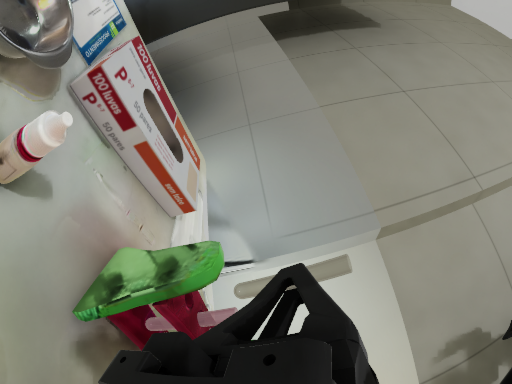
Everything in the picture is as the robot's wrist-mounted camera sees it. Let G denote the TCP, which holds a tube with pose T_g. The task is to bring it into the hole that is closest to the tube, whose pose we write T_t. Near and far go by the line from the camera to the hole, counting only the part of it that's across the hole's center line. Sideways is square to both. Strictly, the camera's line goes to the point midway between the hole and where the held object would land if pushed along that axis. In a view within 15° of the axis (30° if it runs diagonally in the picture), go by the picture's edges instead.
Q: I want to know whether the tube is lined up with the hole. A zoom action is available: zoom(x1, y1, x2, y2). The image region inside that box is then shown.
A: zoom(160, 210, 300, 350)
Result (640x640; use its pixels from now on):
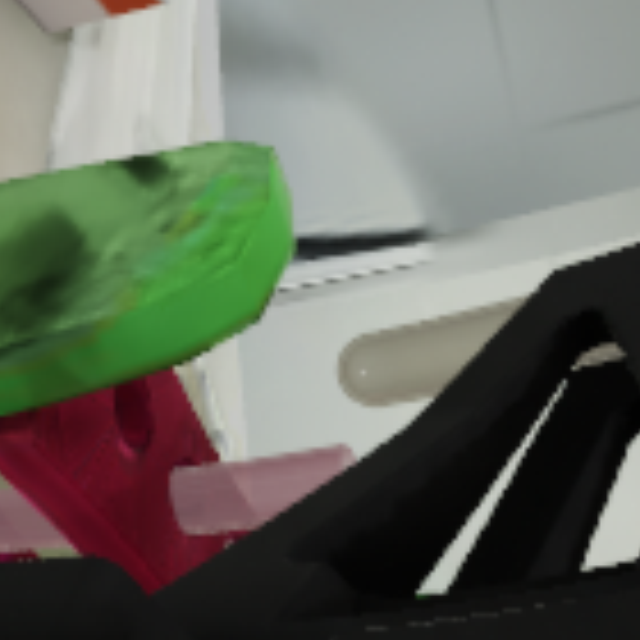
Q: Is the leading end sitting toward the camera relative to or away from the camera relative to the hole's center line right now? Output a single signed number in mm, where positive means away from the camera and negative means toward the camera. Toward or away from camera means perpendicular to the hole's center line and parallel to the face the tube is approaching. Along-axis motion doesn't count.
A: 5
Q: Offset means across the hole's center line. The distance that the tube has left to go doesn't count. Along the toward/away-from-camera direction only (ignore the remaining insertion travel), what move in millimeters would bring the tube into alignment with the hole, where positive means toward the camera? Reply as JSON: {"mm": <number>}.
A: {"mm": 5}
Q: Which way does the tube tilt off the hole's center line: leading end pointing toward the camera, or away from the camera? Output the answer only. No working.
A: Away
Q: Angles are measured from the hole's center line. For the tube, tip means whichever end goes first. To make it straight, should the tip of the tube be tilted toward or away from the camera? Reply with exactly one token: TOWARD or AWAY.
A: TOWARD
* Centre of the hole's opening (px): [134, 407]
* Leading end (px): [343, 376]
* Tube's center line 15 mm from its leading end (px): [432, 358]
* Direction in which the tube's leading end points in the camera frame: [-0.85, 0.36, 0.39]
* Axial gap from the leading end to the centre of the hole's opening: 31 mm
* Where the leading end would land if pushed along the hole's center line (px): [147, 406]
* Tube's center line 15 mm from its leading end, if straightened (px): [444, 357]
